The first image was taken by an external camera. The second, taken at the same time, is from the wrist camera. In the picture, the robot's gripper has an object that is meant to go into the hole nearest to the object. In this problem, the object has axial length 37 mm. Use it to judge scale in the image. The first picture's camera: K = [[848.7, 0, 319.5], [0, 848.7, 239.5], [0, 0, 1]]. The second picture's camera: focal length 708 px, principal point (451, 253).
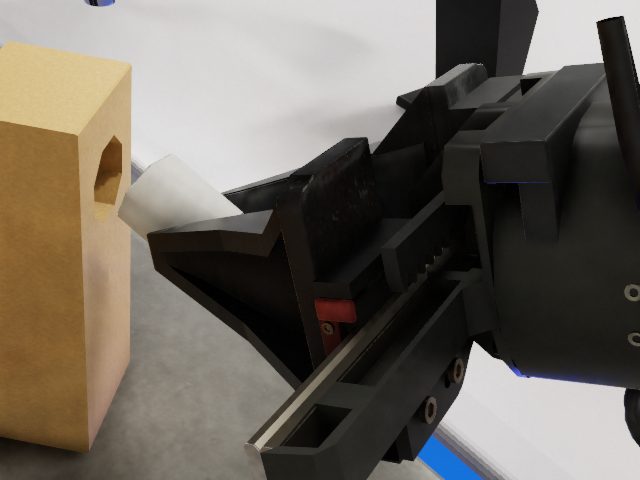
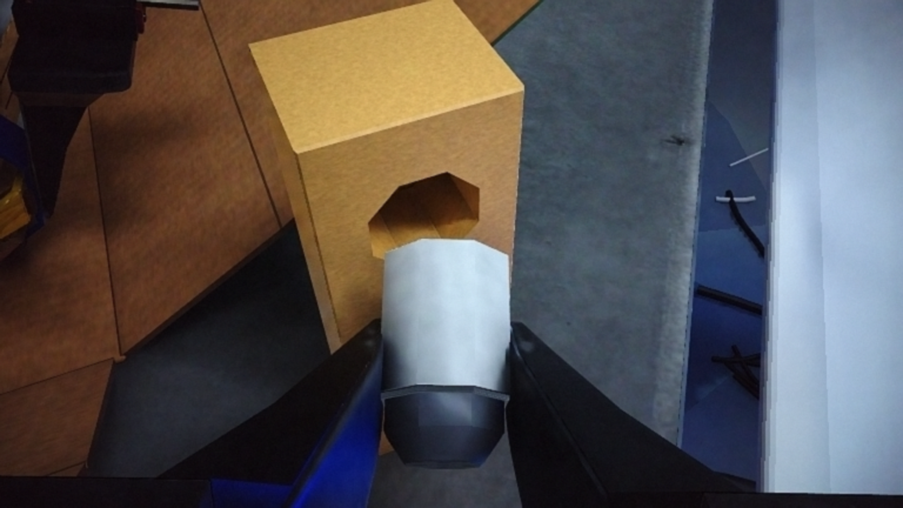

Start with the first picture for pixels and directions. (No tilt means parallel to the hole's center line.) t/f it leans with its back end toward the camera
true
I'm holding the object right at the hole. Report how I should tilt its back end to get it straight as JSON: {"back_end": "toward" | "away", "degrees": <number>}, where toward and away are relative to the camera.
{"back_end": "away", "degrees": 9.2}
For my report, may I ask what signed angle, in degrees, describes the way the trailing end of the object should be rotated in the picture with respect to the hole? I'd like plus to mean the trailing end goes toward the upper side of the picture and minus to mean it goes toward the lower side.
+28.8°
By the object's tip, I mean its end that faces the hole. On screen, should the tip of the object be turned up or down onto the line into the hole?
down
